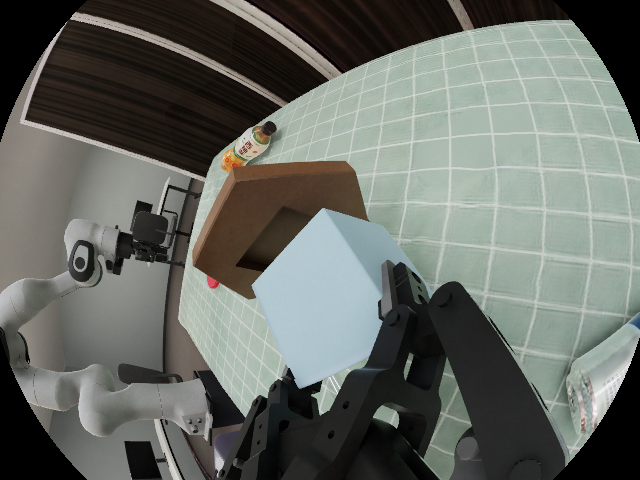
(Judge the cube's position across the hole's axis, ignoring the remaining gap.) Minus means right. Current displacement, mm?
-17.5 mm

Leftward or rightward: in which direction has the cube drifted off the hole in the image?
Rightward

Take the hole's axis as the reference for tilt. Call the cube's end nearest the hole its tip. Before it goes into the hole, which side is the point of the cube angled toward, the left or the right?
It's angled toward the left.

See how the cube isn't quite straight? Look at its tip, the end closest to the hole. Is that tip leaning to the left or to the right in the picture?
Left

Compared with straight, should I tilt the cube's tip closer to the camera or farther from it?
Farther from the camera.

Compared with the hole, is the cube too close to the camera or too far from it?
Too close

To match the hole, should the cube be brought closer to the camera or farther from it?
Farther

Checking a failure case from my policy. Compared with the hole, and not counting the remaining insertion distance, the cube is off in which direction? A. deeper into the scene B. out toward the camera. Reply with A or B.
B
